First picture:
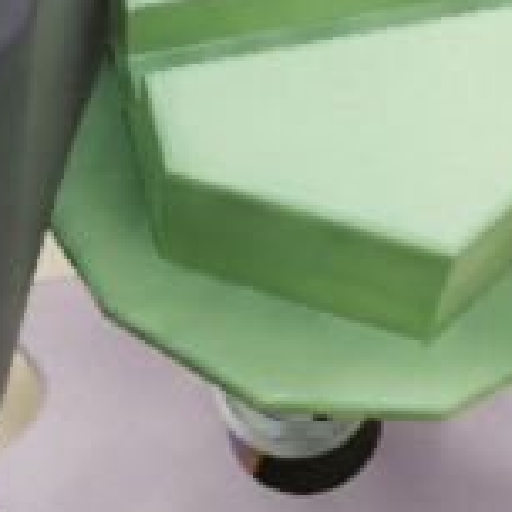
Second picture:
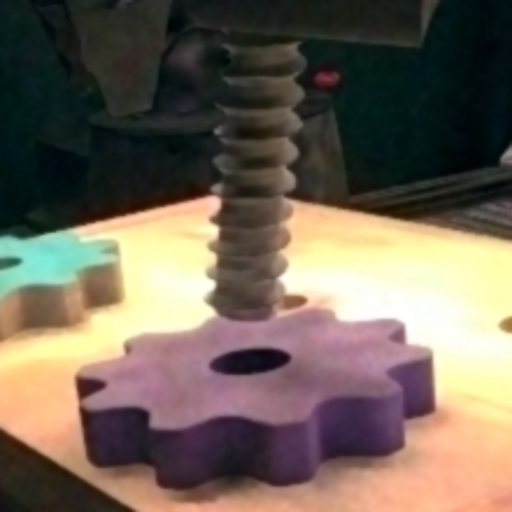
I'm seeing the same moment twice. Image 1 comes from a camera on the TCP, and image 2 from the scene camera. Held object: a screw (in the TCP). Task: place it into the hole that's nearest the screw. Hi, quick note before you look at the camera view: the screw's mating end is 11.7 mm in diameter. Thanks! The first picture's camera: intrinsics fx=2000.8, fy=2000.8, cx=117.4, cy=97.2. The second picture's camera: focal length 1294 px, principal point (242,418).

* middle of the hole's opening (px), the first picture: (303,419)
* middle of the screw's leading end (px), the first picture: (284,388)
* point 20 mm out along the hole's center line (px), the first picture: (267,317)
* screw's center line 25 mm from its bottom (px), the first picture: (311,257)
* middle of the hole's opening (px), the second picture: (249,360)
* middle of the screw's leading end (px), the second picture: (240,310)
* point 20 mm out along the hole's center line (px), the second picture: (235,227)
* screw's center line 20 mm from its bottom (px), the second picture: (251,175)
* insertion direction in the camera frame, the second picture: [0.10, 0.93, 0.36]
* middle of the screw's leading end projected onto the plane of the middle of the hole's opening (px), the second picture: (246,361)
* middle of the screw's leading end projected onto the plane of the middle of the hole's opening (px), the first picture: (298,425)
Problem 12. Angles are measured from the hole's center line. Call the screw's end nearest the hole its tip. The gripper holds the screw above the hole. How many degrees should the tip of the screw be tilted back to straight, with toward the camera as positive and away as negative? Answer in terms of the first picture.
+6°
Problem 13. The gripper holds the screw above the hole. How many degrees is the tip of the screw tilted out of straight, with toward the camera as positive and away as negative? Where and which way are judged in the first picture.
-6°
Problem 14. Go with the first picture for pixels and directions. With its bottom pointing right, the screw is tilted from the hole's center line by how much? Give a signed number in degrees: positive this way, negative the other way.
-10
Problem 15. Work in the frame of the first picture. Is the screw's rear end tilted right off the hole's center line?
yes
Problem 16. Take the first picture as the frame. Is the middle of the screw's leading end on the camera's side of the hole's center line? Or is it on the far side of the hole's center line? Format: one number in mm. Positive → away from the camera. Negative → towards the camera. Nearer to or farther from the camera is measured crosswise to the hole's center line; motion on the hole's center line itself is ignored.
-0.3
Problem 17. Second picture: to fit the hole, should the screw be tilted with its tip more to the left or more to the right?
right
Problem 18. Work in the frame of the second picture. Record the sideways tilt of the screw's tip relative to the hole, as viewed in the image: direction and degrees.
Left, 10°
